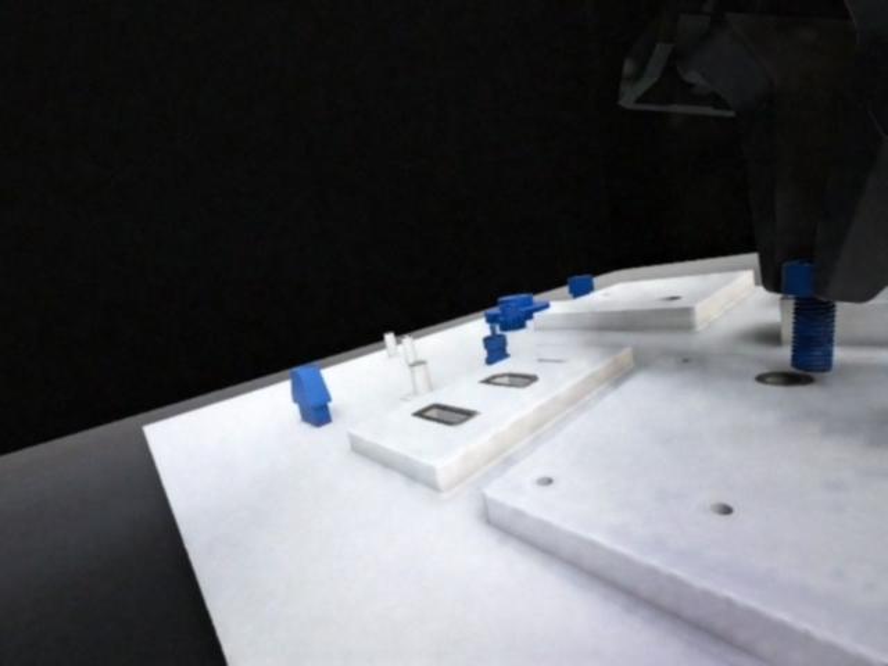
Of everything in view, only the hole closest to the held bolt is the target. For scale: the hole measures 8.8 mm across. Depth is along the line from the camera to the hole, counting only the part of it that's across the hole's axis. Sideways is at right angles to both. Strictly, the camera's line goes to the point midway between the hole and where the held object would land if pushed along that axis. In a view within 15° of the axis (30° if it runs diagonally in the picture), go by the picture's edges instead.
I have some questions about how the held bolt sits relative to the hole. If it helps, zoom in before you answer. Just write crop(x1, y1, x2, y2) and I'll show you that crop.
crop(698, 220, 888, 410)
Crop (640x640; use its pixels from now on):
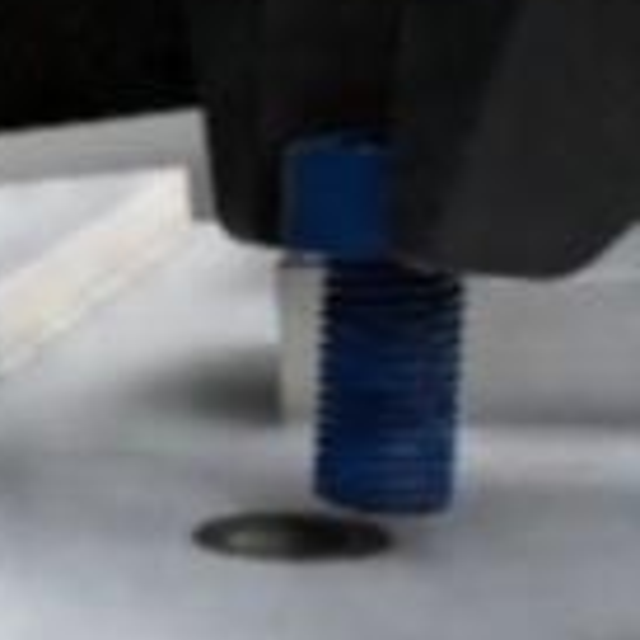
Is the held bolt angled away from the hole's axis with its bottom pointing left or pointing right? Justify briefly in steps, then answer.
Bottom at (380, 498)
10 mm back along its center line: (386, 376)
If it were straight, that would be at (375, 376)
The difference has a component of 10.2 px right
At about 17.63 px/mm, that's 10.2 / 17.63 = 0.6 mm
Its rear end leans asin(0.6 / 10) = 3° that way, so its bottom points left
So: Left
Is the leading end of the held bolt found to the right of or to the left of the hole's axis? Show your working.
Bottom at (380, 498), hole at (289, 536)
Gap along the axis ≈ 3.9 mm
Pushed straight in, it lands at (381, 545)
Its miss has a component of 91.5 px right
Scale that way ≈ 16.55 px/mm
Offset = 91.5 / 16.55 = 5.5 mm
So: Right
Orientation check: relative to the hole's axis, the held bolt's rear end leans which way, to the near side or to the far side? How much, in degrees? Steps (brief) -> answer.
If it were straight, the held bolt would be seen about 73° from end-on
It's seen about 72° from end-on
Its rear end leans 73 - 72 = 1° to the near side, so its bottom points to the far side
So: Near side, 1°
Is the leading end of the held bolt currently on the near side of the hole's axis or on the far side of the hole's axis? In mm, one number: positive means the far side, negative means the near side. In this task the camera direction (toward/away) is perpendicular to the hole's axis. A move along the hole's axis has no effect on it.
-1.4
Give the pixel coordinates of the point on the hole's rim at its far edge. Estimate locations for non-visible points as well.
(290, 519)
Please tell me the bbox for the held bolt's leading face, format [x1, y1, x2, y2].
[310, 482, 453, 516]
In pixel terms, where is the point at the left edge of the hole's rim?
(221, 533)
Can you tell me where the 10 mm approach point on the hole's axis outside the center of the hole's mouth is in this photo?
(284, 420)
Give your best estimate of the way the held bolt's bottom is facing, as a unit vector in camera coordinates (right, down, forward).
[0.15, 0.97, 0.20]
